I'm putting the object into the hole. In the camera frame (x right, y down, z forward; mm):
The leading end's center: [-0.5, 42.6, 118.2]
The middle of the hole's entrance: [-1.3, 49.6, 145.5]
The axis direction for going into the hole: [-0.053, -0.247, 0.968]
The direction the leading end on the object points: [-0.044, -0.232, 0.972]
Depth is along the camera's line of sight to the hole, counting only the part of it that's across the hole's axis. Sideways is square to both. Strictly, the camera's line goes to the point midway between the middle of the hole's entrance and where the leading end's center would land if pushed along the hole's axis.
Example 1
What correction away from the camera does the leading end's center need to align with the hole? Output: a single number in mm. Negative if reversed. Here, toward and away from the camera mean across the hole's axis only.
13.5
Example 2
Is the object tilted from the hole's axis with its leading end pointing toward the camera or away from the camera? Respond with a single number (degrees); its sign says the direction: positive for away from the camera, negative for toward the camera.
0.9
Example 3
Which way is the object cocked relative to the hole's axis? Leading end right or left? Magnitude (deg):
Right, 0.4°
